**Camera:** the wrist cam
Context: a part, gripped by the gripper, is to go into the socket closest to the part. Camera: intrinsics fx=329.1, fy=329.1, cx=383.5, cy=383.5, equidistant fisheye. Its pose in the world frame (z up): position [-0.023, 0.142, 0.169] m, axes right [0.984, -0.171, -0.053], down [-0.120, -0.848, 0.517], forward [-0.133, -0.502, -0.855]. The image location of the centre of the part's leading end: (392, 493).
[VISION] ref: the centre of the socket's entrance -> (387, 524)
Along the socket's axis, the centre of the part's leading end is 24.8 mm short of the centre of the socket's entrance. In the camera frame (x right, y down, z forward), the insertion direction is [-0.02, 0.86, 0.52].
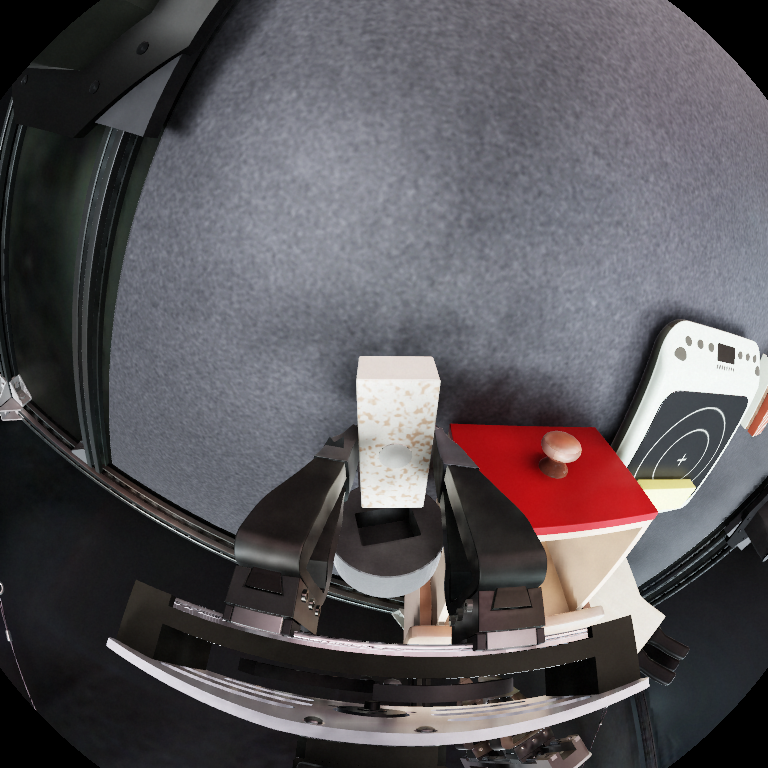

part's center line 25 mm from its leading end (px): (393, 458)
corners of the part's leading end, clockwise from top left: (362, 479), (419, 478), (423, 508), (361, 508)
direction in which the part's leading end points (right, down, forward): [-0.01, 0.86, 0.51]
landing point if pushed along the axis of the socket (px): (390, 520)

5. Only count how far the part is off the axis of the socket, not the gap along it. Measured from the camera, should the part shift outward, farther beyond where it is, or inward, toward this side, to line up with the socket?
Inward

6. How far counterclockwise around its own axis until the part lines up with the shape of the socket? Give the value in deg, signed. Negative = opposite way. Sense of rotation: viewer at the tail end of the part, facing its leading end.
+12.3

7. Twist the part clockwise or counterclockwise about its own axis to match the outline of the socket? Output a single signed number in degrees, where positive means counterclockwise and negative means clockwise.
+12.3

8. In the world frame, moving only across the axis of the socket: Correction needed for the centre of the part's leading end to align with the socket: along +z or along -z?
+z

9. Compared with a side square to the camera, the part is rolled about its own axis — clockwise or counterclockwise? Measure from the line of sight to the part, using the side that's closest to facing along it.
counterclockwise

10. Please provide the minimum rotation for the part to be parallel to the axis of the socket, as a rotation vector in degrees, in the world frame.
[0, 0, 0]

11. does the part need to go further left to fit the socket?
yes

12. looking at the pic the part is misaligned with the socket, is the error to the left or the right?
to the right

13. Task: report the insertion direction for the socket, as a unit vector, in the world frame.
[-0.19, -0.98, 0.00]
